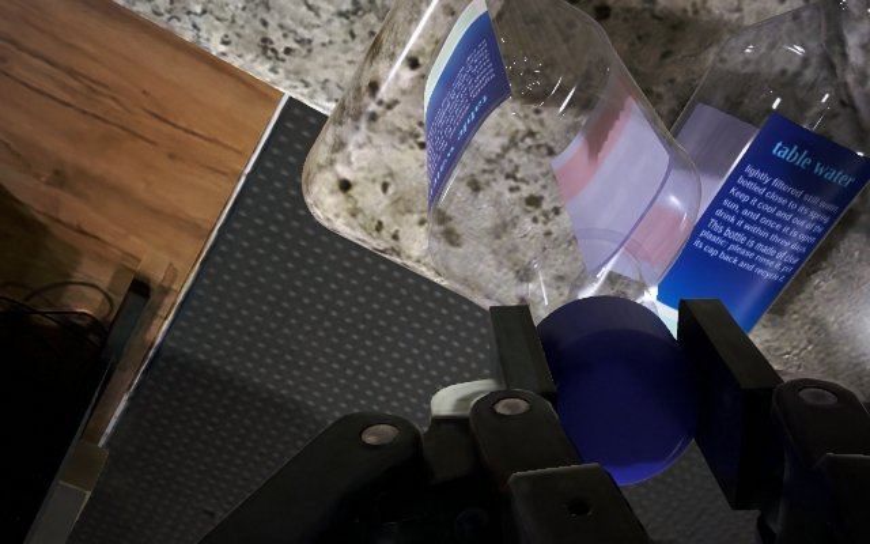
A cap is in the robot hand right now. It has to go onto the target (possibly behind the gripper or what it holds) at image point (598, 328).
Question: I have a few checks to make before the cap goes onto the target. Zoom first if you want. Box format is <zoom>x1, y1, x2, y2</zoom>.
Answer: <zoom>460, 220, 760, 520</zoom>
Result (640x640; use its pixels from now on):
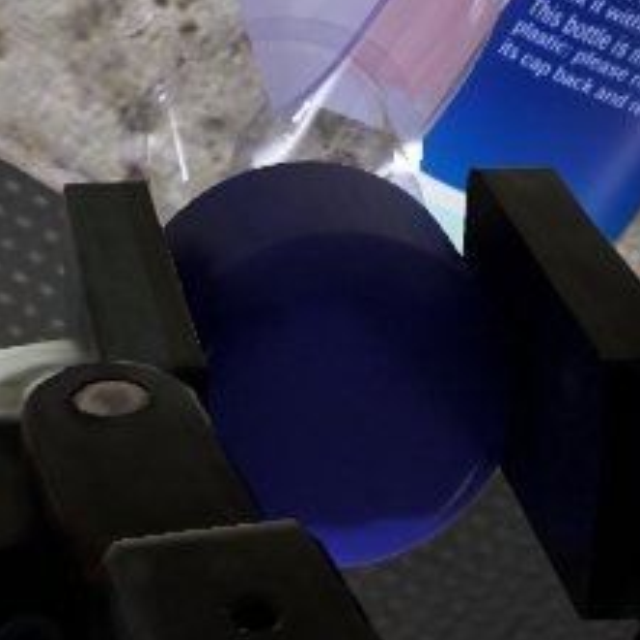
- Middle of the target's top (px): (295, 232)
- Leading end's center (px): (295, 320)
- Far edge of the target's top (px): (325, 330)
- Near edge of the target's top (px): (263, 126)
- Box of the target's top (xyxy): [165, 121, 425, 335]
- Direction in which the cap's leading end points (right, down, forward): [-0.02, -0.32, 0.95]
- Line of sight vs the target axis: 37°
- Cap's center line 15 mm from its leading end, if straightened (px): (328, 430)
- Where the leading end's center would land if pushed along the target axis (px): (269, 235)
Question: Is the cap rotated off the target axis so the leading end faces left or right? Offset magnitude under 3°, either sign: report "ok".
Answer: Left
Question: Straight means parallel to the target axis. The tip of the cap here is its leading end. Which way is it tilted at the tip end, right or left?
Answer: left
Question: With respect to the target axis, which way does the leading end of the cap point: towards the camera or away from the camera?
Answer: Away
